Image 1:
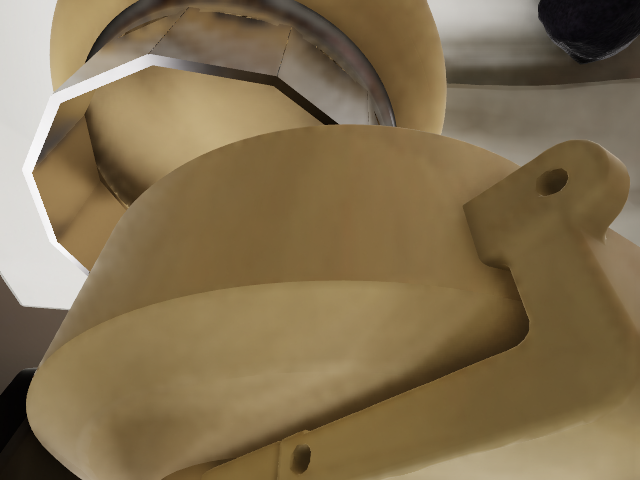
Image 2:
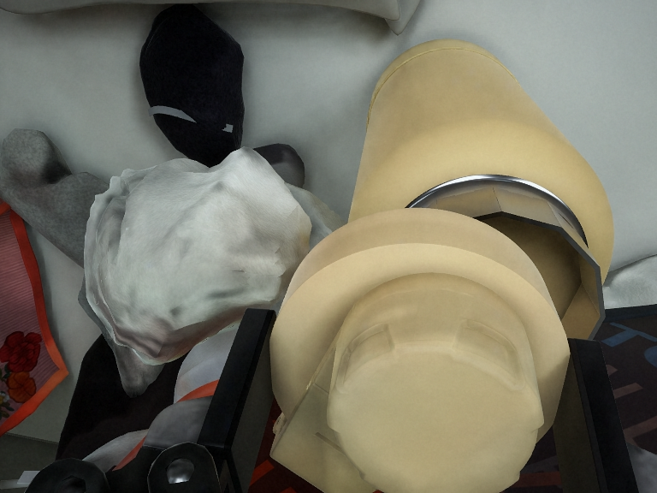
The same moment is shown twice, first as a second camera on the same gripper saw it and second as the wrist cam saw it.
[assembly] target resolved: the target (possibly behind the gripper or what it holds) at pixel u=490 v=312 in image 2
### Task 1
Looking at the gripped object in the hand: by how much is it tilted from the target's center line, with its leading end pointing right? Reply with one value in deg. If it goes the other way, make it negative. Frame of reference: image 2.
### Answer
1
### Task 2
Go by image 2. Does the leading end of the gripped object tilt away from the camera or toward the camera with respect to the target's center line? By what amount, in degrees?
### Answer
0°
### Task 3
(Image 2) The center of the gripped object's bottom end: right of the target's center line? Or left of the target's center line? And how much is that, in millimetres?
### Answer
left, 21 mm
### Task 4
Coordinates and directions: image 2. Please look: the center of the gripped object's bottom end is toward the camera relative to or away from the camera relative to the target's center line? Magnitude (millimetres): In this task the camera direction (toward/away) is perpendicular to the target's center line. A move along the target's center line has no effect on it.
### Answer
toward, 9 mm
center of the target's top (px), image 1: x=214, y=235
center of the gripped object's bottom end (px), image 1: x=342, y=330
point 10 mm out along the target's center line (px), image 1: x=200, y=278
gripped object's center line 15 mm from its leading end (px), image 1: x=341, y=431
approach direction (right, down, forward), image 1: [0.06, -0.69, 0.72]
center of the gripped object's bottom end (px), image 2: x=413, y=329
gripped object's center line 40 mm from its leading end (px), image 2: x=412, y=443
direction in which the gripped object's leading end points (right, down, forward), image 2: [0.14, -0.45, 0.89]
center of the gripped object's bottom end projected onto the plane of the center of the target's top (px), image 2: x=412, y=295
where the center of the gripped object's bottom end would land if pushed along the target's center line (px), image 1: x=344, y=250
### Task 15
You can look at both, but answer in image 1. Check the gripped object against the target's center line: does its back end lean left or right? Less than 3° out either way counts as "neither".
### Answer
neither
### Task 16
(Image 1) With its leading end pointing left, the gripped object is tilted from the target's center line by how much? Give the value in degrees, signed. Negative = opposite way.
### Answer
1
